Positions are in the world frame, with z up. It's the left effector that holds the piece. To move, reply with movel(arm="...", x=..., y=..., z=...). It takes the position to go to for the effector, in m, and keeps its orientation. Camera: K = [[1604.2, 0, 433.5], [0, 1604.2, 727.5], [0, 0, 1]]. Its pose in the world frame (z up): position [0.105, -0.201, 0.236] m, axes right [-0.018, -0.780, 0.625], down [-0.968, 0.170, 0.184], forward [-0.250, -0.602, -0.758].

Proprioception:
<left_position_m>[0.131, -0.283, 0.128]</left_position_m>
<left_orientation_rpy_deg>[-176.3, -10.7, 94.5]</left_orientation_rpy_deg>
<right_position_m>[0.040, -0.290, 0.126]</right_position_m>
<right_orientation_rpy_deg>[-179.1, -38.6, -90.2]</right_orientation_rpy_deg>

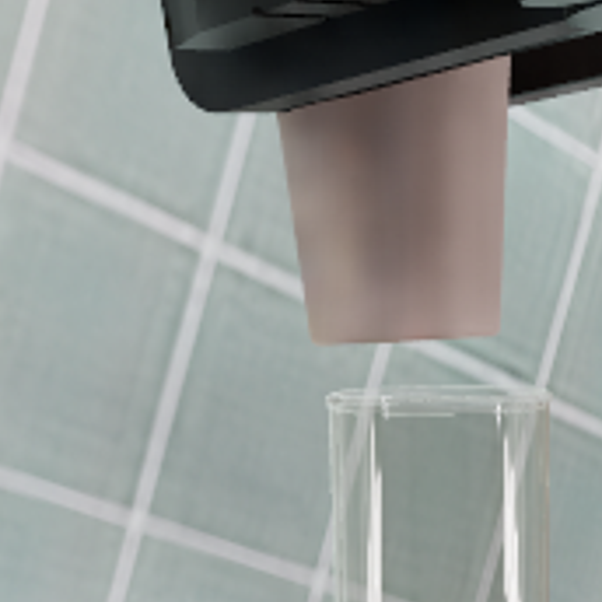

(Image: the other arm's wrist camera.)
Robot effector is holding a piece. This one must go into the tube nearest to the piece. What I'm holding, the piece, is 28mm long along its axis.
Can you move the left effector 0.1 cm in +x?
movel(arm="left", x=0.132, y=-0.283, z=0.128)
